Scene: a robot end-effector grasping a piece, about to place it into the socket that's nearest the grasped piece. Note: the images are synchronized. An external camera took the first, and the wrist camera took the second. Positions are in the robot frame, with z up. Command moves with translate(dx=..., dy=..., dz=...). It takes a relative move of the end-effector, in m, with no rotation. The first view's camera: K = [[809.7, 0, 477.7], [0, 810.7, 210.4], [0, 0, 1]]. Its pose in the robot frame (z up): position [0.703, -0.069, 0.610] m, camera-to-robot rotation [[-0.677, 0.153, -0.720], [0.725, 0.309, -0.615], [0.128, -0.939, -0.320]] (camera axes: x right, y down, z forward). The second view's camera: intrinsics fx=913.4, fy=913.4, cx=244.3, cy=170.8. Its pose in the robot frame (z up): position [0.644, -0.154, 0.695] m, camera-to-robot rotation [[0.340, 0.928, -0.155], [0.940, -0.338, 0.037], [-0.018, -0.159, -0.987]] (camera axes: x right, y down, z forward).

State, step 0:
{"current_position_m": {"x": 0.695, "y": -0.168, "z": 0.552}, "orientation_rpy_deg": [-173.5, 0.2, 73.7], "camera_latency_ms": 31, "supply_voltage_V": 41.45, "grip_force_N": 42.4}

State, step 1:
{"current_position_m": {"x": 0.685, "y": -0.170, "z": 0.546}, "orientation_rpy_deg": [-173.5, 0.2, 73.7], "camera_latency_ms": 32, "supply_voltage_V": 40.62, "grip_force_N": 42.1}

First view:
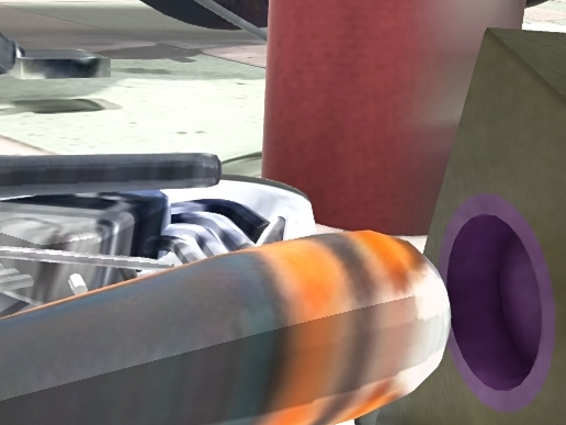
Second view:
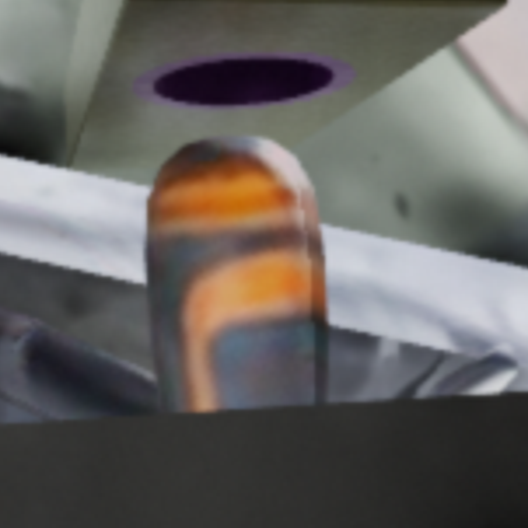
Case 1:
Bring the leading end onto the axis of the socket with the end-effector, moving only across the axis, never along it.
translate(dx=0.001, dy=0.003, dz=0.000)
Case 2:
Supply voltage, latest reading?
40.62 V
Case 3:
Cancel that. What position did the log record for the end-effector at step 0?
{"x": 0.695, "y": -0.168, "z": 0.552}
